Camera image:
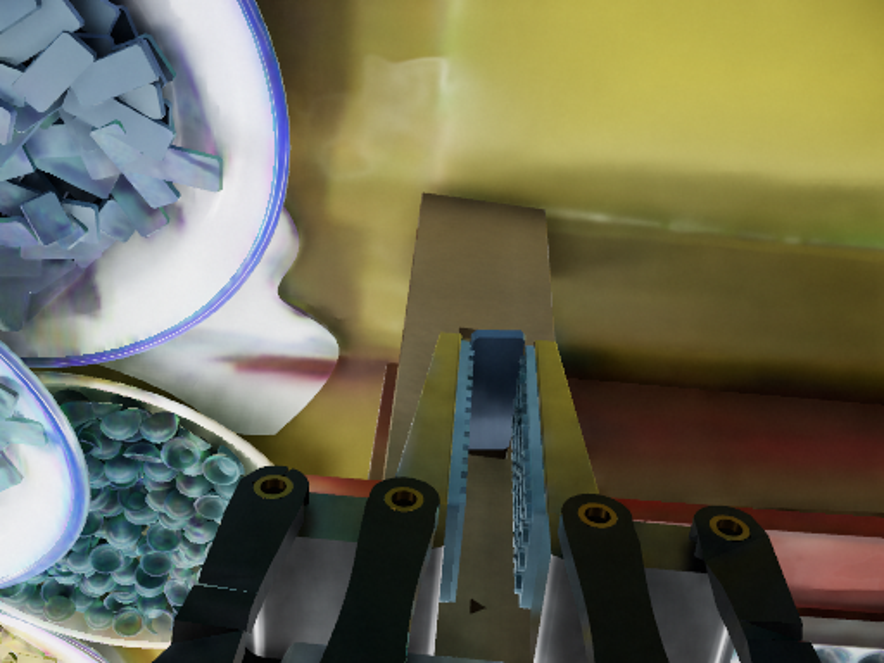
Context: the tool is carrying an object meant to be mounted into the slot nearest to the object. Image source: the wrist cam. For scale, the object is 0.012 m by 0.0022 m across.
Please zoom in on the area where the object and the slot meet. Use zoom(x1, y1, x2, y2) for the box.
zoom(290, 310, 590, 610)
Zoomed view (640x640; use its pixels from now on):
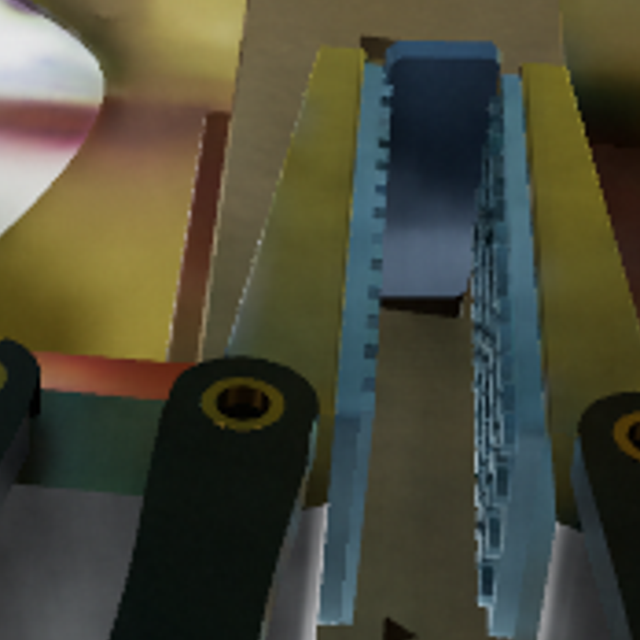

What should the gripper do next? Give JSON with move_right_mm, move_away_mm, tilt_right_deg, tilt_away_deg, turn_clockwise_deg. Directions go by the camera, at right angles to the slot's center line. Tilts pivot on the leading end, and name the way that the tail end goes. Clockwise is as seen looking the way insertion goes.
{"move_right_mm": -1.1, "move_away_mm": 6.7, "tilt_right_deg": 4, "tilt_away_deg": -1, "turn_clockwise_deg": 7}

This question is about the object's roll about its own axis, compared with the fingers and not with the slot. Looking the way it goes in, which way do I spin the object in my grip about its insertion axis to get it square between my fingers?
Clockwise

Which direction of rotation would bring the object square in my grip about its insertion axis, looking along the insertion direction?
Clockwise

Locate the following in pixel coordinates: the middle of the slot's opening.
(404, 297)

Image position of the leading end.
(415, 292)

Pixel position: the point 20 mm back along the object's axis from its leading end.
(432, 156)

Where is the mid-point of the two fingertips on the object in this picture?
(431, 169)

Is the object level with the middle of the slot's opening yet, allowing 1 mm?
no

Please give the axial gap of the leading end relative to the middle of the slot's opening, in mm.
8

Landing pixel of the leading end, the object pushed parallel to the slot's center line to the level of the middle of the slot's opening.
(404, 339)

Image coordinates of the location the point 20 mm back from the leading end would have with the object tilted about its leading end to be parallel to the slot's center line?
(445, 159)
